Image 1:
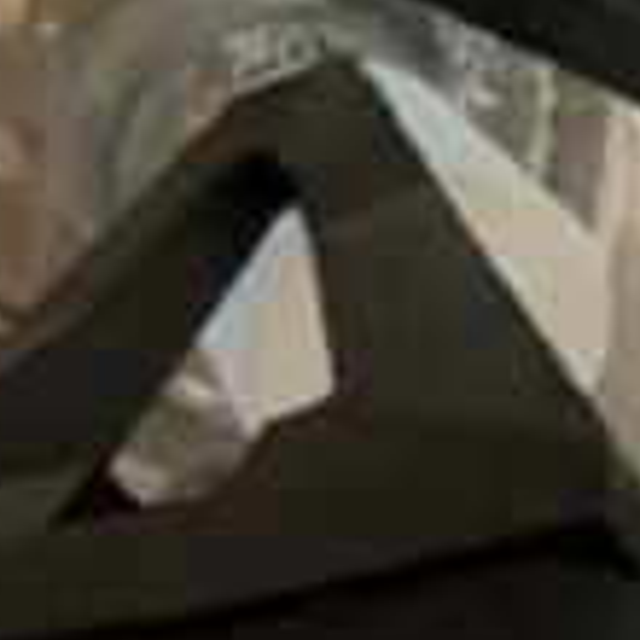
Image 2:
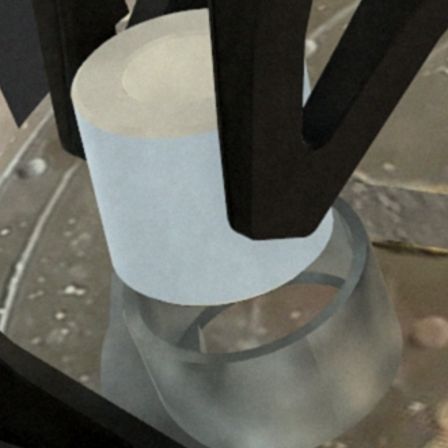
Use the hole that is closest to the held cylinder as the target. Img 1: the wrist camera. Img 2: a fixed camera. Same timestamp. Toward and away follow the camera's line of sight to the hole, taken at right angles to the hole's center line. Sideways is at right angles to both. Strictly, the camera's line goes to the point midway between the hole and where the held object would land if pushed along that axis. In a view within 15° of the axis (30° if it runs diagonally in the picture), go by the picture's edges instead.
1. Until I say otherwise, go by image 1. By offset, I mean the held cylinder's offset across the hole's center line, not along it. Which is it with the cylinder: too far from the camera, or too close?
Too far from the camera, 2.3 mm.
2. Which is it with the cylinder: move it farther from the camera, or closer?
Move it closer to the camera, 2.3 mm.
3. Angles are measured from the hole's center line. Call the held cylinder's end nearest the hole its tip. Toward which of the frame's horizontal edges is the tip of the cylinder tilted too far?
Toward the top edge
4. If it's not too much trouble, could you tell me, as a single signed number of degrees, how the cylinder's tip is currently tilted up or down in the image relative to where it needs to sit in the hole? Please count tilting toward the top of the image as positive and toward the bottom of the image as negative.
+10°
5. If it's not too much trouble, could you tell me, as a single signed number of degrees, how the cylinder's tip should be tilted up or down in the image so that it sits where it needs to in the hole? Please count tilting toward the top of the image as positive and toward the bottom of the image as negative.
-10°
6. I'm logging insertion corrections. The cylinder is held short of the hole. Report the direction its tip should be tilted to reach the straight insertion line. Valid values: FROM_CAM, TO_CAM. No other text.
TO_CAM
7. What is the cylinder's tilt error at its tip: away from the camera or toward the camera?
The tip is off by 2° away from the camera.
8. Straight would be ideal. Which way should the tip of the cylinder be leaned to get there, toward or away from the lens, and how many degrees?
Toward the lens, 2°
